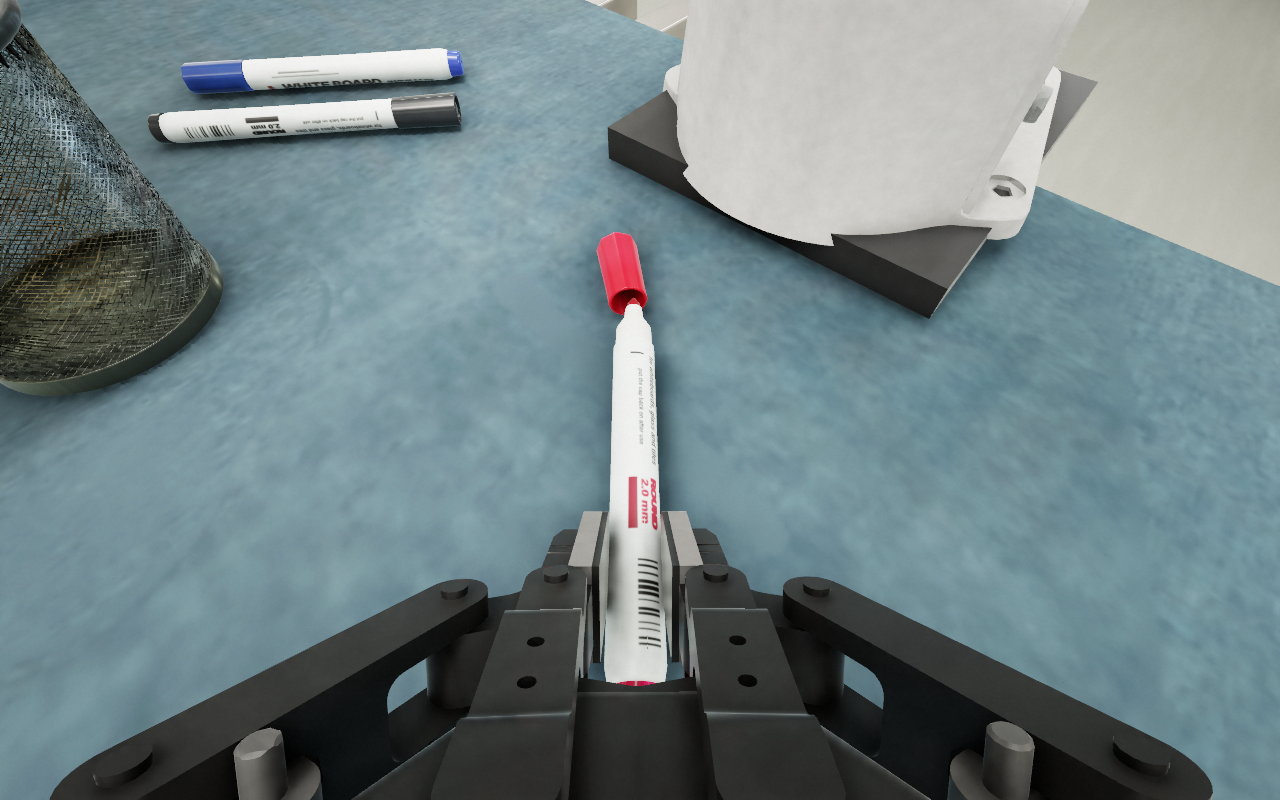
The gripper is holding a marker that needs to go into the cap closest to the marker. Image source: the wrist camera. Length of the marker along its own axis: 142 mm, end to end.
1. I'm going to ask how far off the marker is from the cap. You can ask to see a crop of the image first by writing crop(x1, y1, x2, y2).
crop(590, 260, 710, 380)
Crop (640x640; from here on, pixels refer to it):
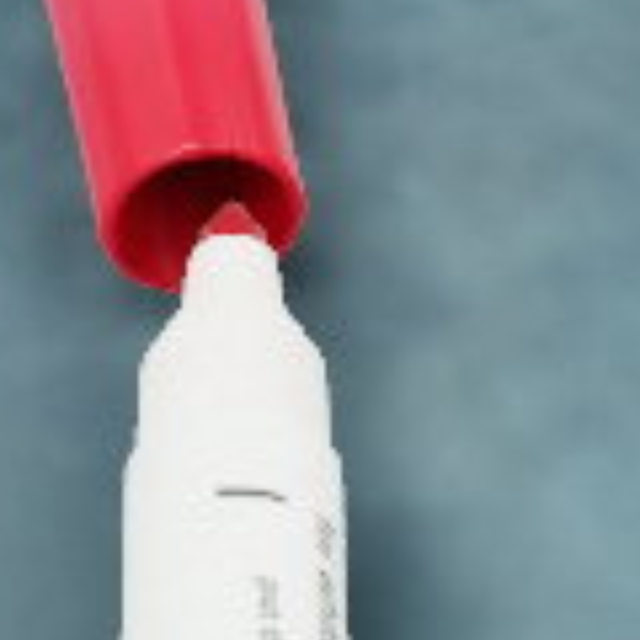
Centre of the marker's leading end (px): (232, 209)
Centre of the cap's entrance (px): (203, 222)
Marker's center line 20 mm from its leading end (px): (233, 410)
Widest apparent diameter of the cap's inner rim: 183 px
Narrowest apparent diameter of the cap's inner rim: 128 px
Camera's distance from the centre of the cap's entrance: 22.4 cm
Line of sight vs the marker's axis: 43 deg
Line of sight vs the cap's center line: 46 deg
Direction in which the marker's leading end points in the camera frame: [-0.01, -0.80, 0.61]
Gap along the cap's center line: 1 mm
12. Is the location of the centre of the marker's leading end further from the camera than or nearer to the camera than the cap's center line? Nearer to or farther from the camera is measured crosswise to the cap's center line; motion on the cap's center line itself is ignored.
Nearer
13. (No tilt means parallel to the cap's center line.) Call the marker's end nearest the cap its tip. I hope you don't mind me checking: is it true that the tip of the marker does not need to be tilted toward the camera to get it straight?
No
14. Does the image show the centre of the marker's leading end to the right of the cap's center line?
Yes
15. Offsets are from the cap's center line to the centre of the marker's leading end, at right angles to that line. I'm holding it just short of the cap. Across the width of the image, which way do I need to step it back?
To the left.
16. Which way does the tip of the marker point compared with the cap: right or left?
Right
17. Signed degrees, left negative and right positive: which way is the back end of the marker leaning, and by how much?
-8°
